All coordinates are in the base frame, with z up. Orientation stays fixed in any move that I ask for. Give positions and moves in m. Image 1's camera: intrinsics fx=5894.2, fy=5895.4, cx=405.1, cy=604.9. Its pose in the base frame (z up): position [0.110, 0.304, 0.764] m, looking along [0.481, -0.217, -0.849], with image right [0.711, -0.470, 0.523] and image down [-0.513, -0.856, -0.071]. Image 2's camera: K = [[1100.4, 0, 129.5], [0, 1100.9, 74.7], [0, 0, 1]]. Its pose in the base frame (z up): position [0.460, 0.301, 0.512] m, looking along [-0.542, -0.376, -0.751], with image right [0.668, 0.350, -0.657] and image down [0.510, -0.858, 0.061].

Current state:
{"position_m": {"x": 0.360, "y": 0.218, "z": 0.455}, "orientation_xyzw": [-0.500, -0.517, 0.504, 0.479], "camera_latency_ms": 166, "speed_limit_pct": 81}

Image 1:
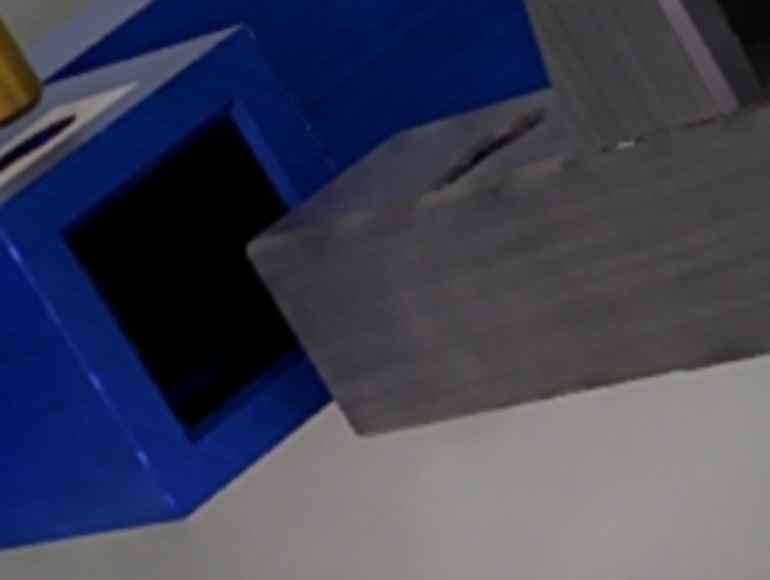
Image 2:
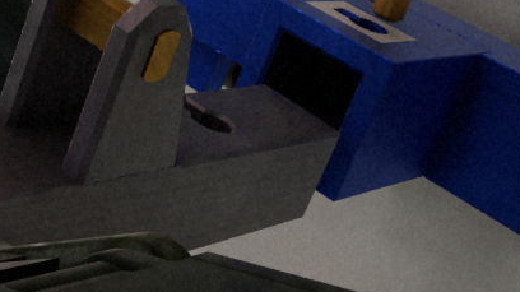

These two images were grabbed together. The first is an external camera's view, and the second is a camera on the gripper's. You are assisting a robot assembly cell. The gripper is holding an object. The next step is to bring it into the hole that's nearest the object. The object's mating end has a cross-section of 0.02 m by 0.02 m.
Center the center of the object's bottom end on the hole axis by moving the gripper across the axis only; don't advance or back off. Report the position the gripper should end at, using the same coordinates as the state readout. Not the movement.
{"x": 0.353, "y": 0.225, "z": 0.455}
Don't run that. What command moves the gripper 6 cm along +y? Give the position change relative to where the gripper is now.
{"x": 0.000, "y": 0.060, "z": 0.000}
